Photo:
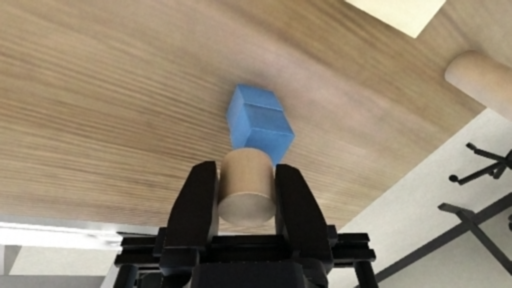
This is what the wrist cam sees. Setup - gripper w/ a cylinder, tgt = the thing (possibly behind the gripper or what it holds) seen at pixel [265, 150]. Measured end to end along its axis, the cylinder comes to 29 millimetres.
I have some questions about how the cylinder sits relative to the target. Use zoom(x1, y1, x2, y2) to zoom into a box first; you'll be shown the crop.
zoom(140, 70, 340, 270)
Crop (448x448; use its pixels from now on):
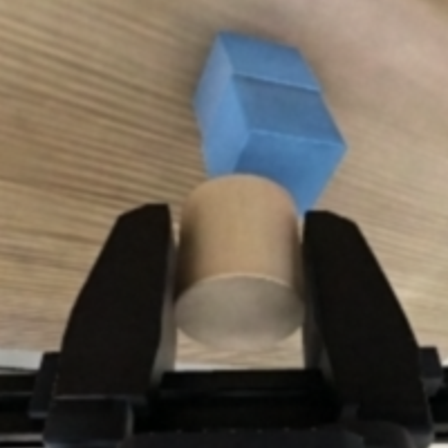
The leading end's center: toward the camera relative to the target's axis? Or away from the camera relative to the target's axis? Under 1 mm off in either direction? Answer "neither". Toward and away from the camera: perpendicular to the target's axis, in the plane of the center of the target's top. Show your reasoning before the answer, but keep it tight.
Leading end at (239, 213), target at (281, 180)
Gap along the axis ≈ 11.7 mm
Pushed straight on, it lands at (230, 181)
Its miss has a component of 14.6 px toward the camera
Scale that way ≈ 2.59 px/mm
Offset = 14.6 / 2.59 = 5.6 mm
So: toward
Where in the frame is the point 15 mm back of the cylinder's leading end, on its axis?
(239, 262)
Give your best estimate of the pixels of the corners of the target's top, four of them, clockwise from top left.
(250, 131), (350, 148), (306, 221), (213, 211)
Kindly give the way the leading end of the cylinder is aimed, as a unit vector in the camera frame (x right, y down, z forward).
[-0.03, -0.68, 0.73]
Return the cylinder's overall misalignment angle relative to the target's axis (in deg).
12
